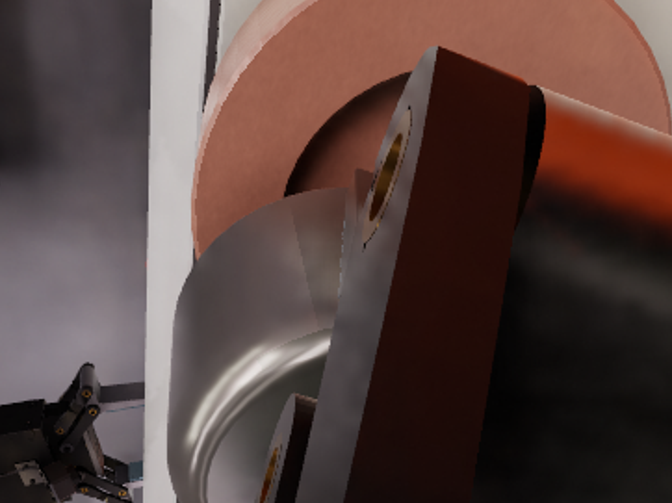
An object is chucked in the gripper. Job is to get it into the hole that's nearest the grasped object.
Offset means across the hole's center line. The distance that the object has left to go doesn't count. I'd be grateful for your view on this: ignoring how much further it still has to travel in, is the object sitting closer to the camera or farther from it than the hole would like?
farther

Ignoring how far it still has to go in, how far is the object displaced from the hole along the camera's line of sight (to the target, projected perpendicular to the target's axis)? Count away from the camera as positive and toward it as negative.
+6.7 mm

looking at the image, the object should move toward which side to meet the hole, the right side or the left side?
the right side

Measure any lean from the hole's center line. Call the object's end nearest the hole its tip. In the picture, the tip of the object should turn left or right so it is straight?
right

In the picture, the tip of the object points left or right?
left
